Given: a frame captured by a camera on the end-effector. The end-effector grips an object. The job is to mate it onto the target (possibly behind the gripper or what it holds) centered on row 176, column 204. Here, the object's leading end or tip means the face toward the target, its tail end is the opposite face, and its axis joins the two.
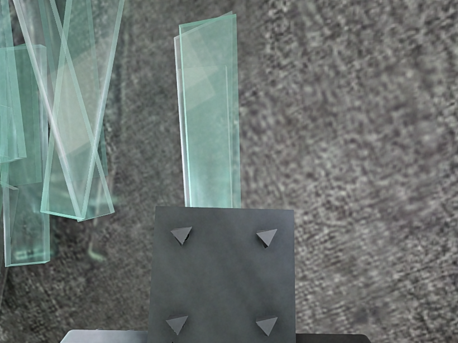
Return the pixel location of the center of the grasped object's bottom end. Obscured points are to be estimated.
(215, 165)
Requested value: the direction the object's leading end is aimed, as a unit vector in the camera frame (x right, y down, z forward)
[0.16, -0.13, 0.98]
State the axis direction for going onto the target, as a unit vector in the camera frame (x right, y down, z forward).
[0.16, -0.17, 0.97]
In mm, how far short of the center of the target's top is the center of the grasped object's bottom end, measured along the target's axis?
Can't tell exactly from nearly end-on: probably 0 to 14 mm. A side view would settle it.
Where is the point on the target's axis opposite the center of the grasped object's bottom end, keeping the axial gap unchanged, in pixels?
(199, 177)
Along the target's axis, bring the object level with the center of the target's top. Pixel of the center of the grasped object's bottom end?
(220, 165)
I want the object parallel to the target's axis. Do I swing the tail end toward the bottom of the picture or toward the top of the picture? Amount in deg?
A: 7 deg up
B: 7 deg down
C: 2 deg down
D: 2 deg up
C
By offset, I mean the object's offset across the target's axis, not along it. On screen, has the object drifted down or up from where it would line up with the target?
Up
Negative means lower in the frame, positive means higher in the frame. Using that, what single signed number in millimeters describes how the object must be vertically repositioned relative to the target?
-5.2 mm
